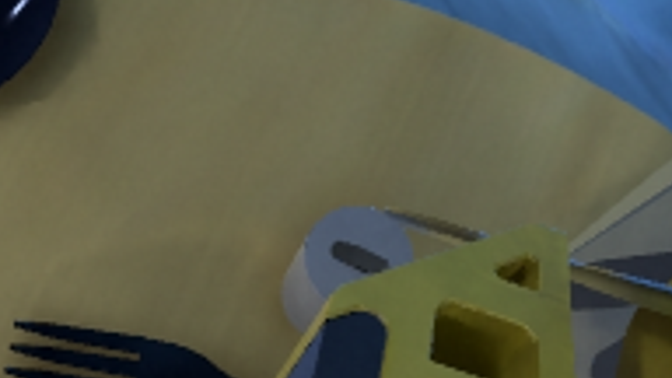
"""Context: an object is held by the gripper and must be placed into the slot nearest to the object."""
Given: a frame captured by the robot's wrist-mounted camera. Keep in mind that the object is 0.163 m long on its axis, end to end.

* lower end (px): [401, 218]
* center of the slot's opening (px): [360, 259]
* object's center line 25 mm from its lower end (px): [426, 226]
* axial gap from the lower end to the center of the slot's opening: 1.86 cm
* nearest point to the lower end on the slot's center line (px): [378, 236]
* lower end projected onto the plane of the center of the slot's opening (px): [381, 242]
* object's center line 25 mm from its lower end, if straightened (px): [432, 180]
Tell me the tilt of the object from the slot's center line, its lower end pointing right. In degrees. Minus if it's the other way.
2
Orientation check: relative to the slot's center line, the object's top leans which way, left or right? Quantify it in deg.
2 degrees left
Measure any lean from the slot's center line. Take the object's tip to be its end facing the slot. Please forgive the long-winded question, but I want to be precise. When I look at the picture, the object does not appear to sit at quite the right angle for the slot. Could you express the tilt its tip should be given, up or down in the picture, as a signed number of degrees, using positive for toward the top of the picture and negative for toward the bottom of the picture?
-22°
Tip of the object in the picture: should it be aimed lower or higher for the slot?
lower
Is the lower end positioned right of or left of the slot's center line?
right
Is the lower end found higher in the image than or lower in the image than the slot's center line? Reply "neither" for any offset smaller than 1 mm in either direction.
higher
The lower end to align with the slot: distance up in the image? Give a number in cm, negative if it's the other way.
-0.46
